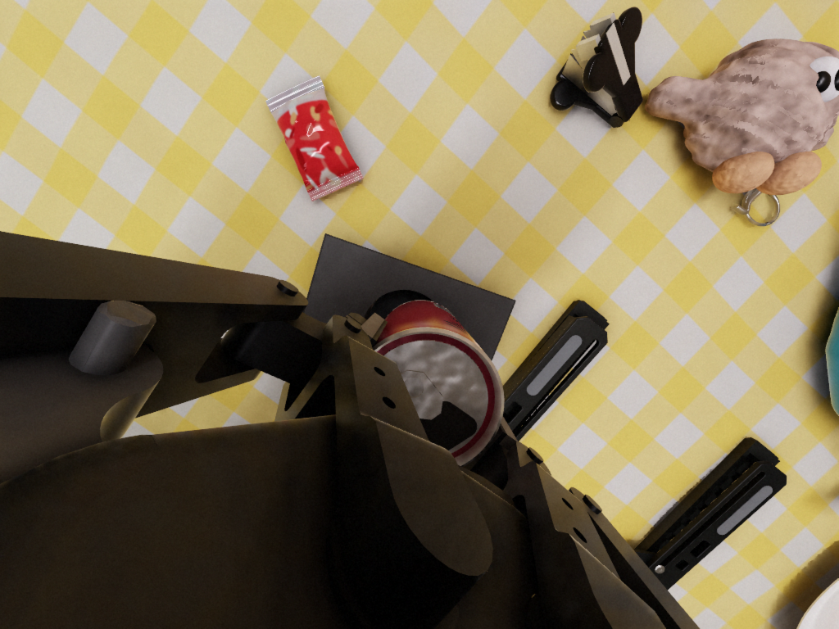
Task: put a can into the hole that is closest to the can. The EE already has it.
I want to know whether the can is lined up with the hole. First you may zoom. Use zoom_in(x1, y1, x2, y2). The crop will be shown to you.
zoom_in(320, 240, 530, 450)
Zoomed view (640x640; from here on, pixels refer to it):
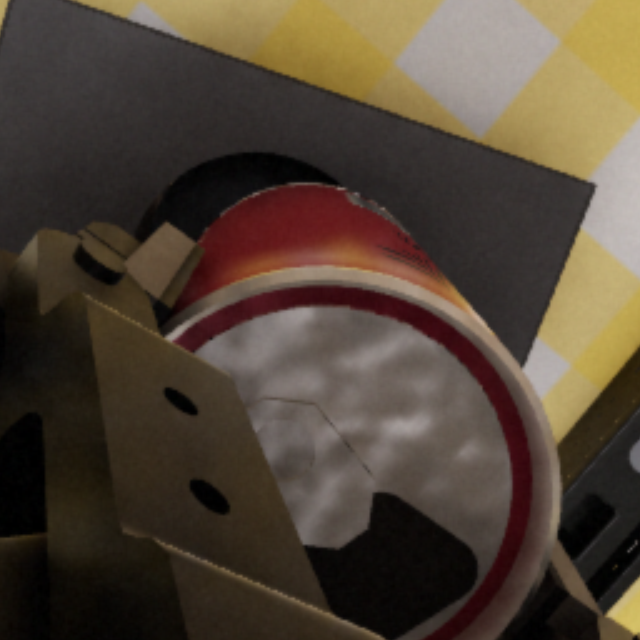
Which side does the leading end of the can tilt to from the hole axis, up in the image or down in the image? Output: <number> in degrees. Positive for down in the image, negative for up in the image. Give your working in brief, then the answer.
Leading end at x=305, y=307
50 mm back along its center line: x=312, y=391
If it were straight, that would be at x=312, y=395
The difference has a component of 3.9 px up in the image
At about 6.63 px/mm, that's 3.9 / 6.63 = 0.6 mm
Its rear end leans asin(0.6 / 50) = 1° that way, so its leading end points down in the image
Final answer: 1
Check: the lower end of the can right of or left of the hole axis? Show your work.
Leading end at x=305, y=307, hole at x=255, y=280
Gap along the axis ≈ 1.3 mm
Pushed straight in, it lands at x=305, y=306
Its miss has a component of 49.6 px right
Scale that way ≈ 4.98 px/mm
Offset = 49.6 / 4.98 = 10.0 mm
Final answer: right
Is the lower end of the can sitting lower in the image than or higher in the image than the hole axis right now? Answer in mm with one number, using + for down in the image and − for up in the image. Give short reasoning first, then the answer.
Leading end at x=305, y=307, hole at x=255, y=280
Gap along the axis ≈ 1.3 mm
Pushed straight in, it lands at x=305, y=306
Its miss has a component of 25.9 px down in the image
Scale that way ≈ 4.85 px/mm
Offset = 25.9 / 4.85 = 5.3 mm
Final answer: 5.3
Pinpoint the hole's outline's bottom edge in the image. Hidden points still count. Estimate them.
x=256, y=402
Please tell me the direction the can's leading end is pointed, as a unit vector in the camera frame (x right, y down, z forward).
[-0.02, -0.15, 0.99]
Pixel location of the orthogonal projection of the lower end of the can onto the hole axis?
x=255, y=281
